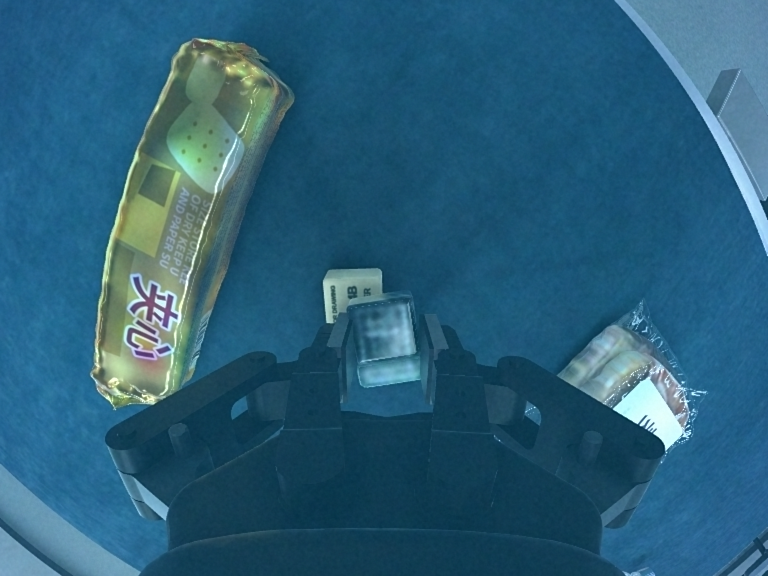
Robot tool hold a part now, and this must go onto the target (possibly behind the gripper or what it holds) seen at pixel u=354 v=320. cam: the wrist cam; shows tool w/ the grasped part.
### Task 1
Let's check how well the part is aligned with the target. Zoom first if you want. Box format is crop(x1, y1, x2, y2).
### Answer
crop(280, 230, 490, 440)
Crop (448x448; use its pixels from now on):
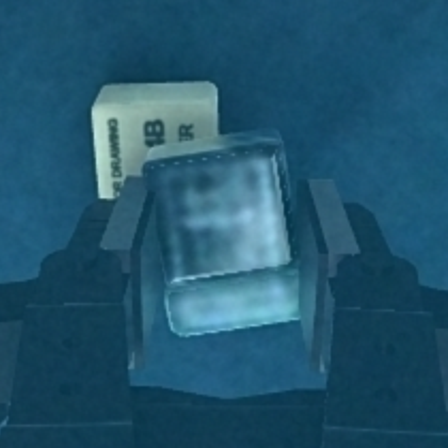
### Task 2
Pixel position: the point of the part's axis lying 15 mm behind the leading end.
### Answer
(226, 242)
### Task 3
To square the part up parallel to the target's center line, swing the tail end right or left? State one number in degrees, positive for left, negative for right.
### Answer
-1
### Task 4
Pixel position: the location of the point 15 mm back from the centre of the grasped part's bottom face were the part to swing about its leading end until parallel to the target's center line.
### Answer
(227, 253)
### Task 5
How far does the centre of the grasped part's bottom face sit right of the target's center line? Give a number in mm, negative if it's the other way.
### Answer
+14.8
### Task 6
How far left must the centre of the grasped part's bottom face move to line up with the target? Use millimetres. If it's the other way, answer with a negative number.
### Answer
+14.8
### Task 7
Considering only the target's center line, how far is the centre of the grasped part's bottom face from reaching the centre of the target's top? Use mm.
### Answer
6.1 mm
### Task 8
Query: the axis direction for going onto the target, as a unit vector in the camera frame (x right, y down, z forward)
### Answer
[0.00, -0.33, 0.94]
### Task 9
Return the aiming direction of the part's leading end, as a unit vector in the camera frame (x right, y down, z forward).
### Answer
[0.01, -0.18, 0.98]
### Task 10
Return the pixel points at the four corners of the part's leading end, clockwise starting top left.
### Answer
(146, 146), (279, 124), (303, 286), (178, 305)
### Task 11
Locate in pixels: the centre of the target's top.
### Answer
(157, 192)
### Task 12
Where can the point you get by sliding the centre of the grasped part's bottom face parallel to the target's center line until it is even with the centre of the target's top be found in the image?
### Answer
(226, 205)
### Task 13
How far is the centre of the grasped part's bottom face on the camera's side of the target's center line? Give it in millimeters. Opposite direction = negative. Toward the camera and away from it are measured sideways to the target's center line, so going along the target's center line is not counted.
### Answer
-1.7
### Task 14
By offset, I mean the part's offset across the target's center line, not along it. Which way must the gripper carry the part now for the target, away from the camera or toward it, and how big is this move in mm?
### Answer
Toward the camera, 1.7 mm.
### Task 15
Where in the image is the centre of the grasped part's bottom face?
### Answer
(227, 218)
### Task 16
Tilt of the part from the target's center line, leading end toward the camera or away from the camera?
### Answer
Away
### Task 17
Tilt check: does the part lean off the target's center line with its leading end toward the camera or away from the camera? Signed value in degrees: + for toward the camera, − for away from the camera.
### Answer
-9
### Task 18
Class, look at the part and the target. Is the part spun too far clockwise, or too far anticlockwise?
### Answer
anticlockwise
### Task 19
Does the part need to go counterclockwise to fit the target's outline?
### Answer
No
